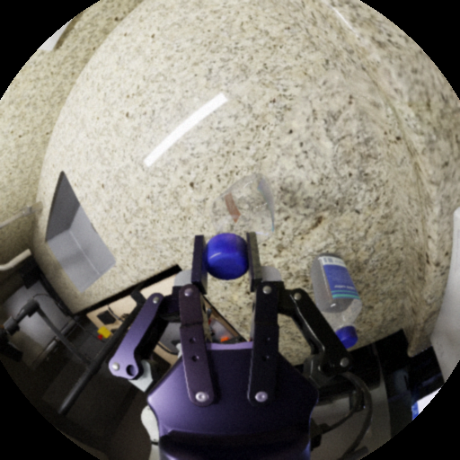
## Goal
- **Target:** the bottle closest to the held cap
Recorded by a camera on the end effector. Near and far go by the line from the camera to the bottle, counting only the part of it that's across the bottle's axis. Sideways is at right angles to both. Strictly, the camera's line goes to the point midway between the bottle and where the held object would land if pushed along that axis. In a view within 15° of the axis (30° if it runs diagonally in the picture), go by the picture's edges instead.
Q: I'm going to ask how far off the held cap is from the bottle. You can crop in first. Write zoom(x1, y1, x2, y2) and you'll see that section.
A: zoom(180, 200, 280, 300)
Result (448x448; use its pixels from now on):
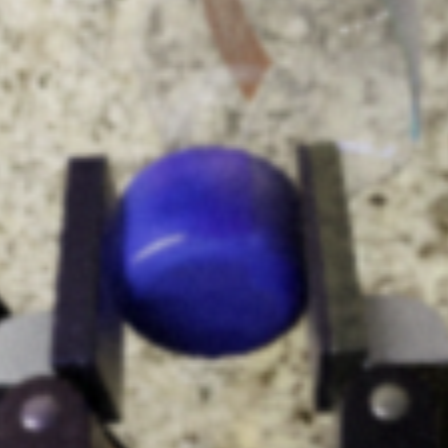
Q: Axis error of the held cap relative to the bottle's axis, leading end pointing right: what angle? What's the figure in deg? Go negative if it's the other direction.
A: -18
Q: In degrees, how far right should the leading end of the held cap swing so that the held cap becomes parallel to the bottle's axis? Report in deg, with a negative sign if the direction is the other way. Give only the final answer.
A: 18
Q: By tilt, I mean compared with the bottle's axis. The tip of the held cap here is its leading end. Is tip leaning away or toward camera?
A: toward
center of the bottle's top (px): x=244, y=151
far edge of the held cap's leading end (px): x=179, y=276
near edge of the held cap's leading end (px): x=248, y=150
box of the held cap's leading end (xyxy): [118, 144, 305, 280]
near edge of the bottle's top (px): x=275, y=85
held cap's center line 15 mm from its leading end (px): x=212, y=288
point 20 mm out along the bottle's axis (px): x=219, y=202
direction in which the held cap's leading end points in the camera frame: [-0.02, -0.62, 0.78]
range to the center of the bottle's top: 15.5 cm
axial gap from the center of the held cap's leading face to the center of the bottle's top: 25.9 mm
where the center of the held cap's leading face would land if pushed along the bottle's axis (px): x=244, y=149
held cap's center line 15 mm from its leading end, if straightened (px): x=186, y=268
